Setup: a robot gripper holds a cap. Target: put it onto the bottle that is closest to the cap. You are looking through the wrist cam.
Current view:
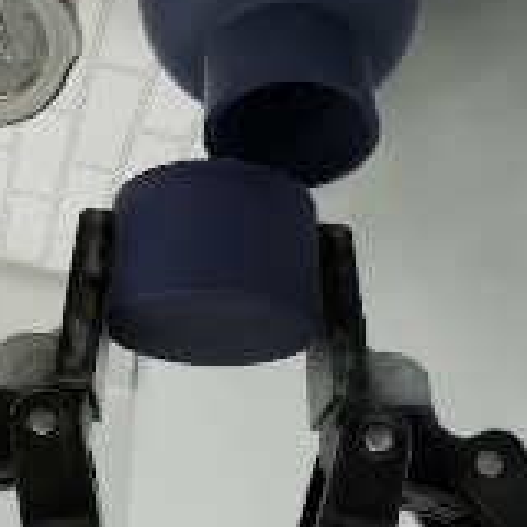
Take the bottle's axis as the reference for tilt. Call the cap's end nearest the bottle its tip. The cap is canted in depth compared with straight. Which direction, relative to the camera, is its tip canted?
Toward the camera

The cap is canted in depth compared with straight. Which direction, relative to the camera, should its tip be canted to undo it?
Away from the camera

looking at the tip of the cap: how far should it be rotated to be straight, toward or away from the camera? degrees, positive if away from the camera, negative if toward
+6°

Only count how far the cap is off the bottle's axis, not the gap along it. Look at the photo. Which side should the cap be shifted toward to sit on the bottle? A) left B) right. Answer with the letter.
B

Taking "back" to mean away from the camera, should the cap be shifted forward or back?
forward
